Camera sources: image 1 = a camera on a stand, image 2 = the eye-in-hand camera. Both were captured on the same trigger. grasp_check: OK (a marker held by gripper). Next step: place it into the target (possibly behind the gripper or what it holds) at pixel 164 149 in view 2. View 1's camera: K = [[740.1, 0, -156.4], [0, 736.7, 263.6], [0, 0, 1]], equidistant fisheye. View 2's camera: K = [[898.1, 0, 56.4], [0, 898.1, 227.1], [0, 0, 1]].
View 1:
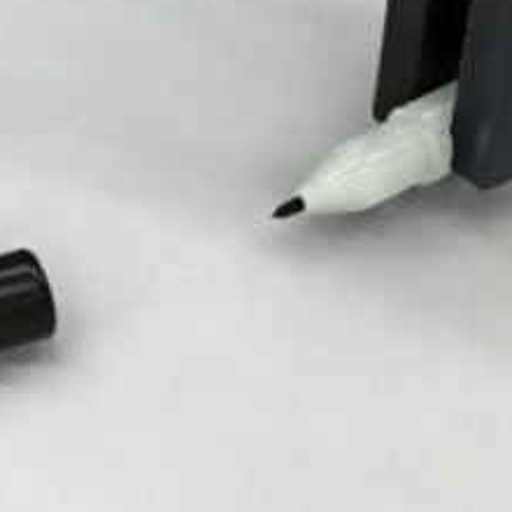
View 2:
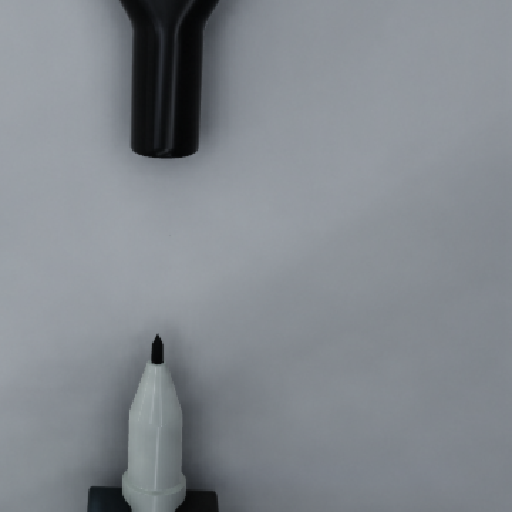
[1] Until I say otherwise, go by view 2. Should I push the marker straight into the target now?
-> No. Tilt the marker's rear end 7° further from the camera, pivoting on its leading end. Then guide it straight in.
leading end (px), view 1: x=269, y=218
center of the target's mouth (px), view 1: x=39, y=292
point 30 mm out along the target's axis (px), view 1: x=266, y=217
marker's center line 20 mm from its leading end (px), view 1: x=383, y=161
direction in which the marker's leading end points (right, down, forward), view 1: [-0.92, 0.38, 0.04]
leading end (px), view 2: x=157, y=332
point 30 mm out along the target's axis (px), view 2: x=158, y=330
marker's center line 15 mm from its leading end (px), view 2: x=155, y=419
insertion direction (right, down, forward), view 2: [-0.01, -0.93, -0.37]
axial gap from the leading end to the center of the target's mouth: 30.4 mm
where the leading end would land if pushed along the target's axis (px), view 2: x=163, y=148
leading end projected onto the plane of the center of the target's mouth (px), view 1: x=39, y=293
